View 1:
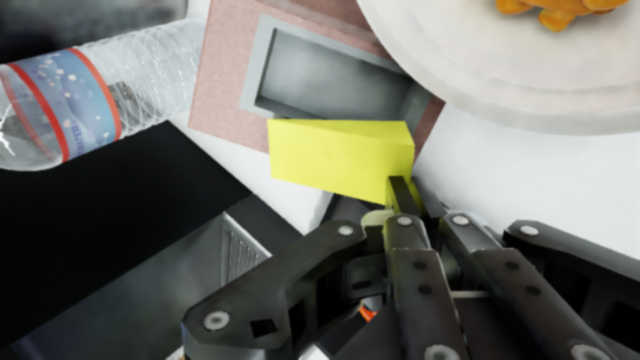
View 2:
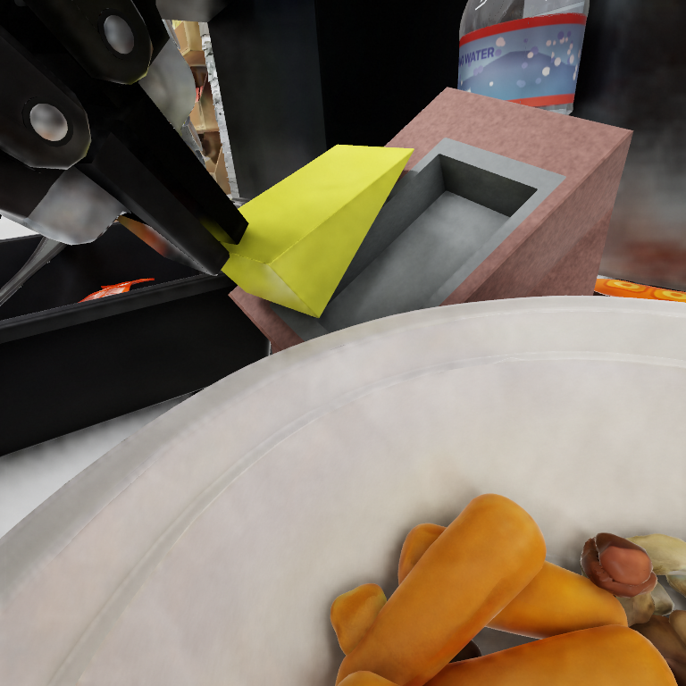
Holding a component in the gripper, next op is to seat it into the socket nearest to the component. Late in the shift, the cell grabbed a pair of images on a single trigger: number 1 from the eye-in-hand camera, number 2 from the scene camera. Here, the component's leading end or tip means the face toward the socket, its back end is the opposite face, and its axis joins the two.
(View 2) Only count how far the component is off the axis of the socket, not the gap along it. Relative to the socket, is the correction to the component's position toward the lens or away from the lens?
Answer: Toward the lens

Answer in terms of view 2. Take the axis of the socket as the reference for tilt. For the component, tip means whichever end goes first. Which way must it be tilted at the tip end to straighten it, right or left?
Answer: left

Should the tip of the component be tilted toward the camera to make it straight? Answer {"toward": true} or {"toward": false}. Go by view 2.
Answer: {"toward": true}

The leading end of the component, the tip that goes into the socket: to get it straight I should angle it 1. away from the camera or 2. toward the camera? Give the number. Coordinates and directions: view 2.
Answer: 2

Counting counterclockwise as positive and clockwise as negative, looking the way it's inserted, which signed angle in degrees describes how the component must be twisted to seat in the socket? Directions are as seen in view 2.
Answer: -18°

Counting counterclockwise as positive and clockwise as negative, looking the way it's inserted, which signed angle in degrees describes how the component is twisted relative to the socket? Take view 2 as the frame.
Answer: 18°

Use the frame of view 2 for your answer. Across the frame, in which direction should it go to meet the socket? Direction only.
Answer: right
